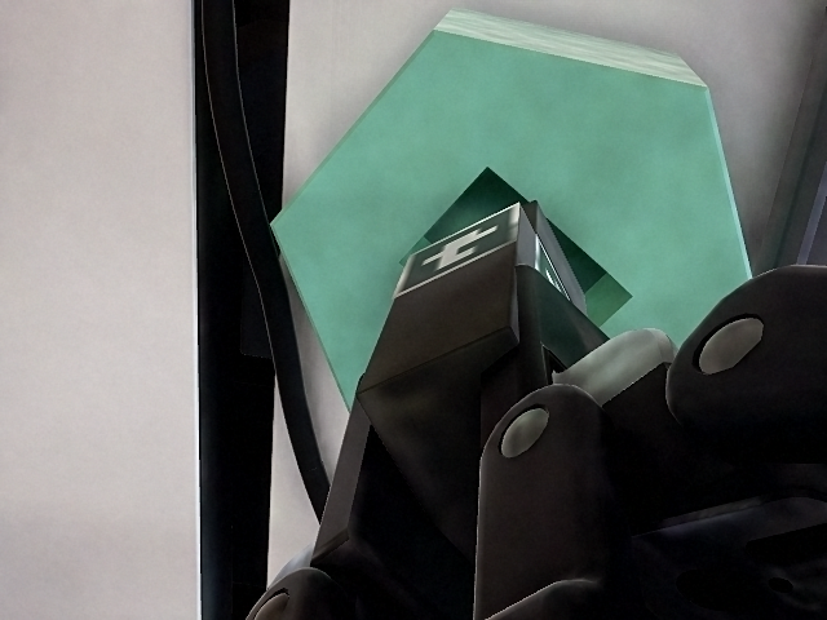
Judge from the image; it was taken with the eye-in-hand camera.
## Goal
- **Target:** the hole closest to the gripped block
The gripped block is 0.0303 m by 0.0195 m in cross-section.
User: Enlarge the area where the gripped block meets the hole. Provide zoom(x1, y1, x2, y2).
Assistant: zoom(310, 30, 820, 540)
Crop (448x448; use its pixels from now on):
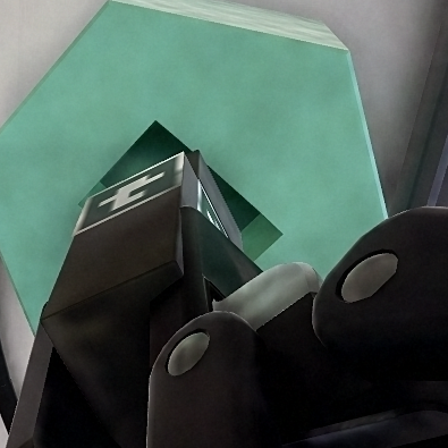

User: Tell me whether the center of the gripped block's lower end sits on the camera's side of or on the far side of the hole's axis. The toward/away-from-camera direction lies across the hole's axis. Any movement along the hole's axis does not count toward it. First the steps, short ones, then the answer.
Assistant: Leading end at [176, 212], hole at [179, 219]
Gap along the axis ≈ 2.9 mm
Pushed straight in, it lands at [176, 207]
Its miss has a component of 11.6 px towards the camera
Scale that way ≈ 4.56 px/mm
Offset = 11.6 / 4.56 = 2.5 mm
So: camera's side

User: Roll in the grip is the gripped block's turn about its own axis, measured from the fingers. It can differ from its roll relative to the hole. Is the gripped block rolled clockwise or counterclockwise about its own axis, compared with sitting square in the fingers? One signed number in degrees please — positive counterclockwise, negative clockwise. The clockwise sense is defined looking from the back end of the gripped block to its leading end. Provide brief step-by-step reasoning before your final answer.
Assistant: Across its leading end, its midline runs from [133, 231] to [220, 192]
Square in the fingers, that would run from [139, 241] to [213, 182]
So it's rolled about 14° clockwise
So: -14

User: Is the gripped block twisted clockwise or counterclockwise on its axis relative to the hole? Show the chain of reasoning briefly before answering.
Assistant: Across its leading end, its midline runs from [133, 231] to [220, 192]
Matched to the hole, that would run from [143, 244] to [210, 178]
So it's rolled about 21° clockwise
So: clockwise
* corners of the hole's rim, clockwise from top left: [156, 119], [284, 233], [200, 310], [76, 204]
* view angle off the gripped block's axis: 19 deg
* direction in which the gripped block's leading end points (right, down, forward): [0.13, -0.37, 0.92]
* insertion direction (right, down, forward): [0.13, -0.40, 0.91]
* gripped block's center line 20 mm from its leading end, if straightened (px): [172, 252]
